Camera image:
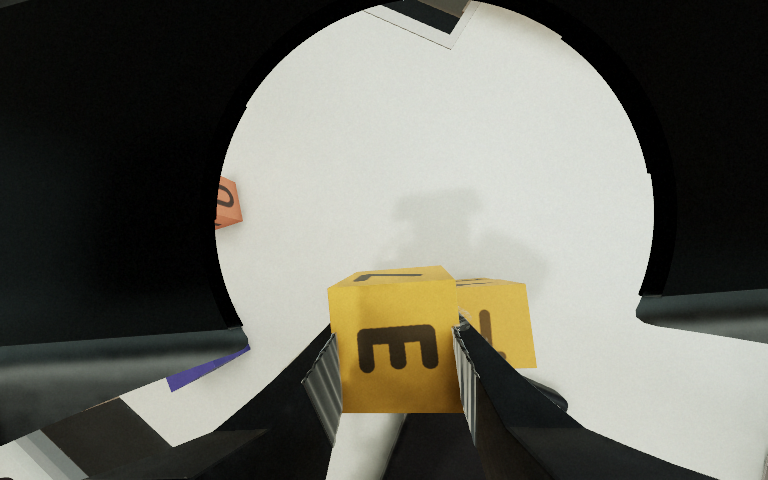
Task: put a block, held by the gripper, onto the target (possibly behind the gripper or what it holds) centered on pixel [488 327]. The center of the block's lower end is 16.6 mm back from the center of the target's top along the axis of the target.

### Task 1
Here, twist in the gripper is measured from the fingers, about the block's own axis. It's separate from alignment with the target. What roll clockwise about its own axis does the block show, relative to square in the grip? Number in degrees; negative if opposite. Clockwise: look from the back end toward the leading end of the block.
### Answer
1

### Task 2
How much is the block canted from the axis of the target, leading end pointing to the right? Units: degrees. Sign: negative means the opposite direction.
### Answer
0

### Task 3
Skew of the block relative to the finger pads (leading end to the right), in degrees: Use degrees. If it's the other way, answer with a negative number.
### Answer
1

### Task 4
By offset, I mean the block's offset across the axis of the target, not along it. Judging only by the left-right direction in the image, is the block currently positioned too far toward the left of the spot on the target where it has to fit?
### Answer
Yes

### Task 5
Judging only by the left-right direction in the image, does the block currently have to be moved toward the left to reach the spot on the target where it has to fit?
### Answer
No

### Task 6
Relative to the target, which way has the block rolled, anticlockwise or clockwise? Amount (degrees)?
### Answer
0°

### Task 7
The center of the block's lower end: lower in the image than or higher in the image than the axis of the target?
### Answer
Higher

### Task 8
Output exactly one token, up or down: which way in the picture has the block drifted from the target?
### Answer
up

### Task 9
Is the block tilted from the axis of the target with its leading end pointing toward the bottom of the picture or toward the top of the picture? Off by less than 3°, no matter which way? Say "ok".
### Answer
Up

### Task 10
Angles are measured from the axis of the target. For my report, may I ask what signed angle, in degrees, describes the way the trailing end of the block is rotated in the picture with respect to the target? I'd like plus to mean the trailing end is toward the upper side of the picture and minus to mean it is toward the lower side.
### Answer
-6°
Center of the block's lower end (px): x=402, y=311
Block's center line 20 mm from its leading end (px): x=399, y=322
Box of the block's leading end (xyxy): [356, 265, 449, 355]
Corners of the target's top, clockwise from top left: x=443, y=288, x=526, y=283, x=537, y=368, x=451, y=370
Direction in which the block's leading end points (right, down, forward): [0.13, 0.00, 0.99]
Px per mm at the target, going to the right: 1.7
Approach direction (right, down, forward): [0.13, 0.10, 0.99]
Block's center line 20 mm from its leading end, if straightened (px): x=399, y=318
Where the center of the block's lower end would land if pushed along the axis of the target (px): x=403, y=306
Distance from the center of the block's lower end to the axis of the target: 53 mm
